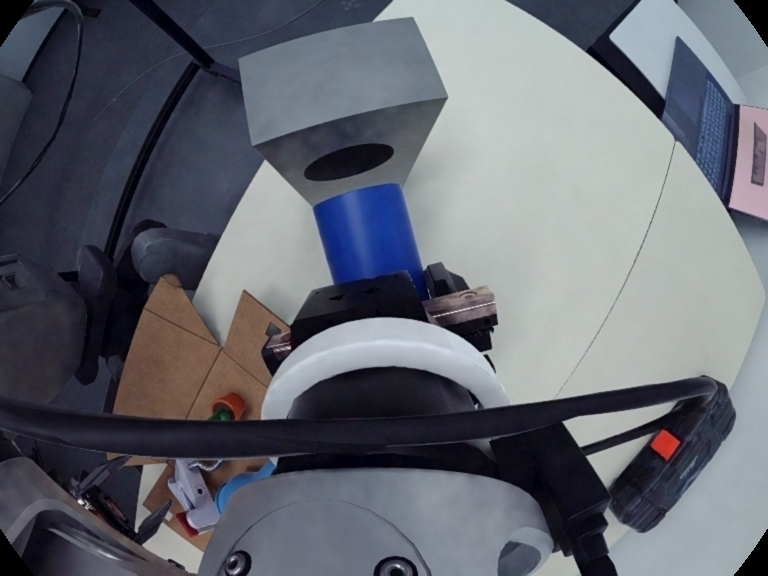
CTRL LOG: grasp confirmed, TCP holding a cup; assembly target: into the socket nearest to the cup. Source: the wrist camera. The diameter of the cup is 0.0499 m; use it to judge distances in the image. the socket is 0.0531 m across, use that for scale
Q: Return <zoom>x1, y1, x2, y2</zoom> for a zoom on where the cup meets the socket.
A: <zoom>250, 80, 500, 330</zoom>
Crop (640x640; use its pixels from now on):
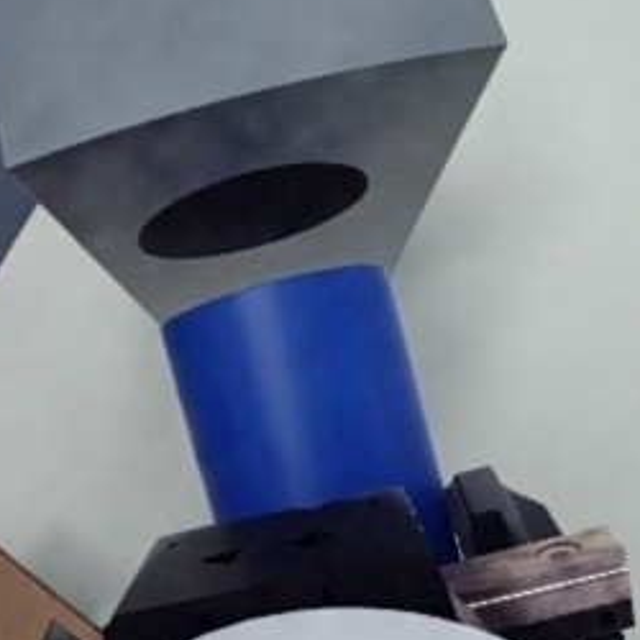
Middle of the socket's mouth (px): x=253, y=214
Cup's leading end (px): x=273, y=297
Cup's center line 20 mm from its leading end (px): x=297, y=387
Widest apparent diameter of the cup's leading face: 236 px
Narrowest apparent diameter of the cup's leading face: 28 px
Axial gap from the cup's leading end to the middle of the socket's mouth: 21 mm
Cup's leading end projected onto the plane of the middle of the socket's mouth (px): x=248, y=209
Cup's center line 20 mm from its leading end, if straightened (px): x=298, y=386
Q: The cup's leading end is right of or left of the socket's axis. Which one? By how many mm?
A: 1 mm left
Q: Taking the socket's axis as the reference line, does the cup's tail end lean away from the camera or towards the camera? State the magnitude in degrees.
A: 5 deg away
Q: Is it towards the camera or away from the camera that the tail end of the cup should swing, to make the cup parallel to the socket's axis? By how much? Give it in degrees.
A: 5 deg towards
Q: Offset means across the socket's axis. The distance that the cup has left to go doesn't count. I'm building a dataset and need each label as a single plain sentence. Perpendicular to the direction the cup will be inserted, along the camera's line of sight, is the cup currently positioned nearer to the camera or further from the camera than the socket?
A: It is positioned nearer to the camera.
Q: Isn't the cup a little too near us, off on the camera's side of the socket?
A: Yes
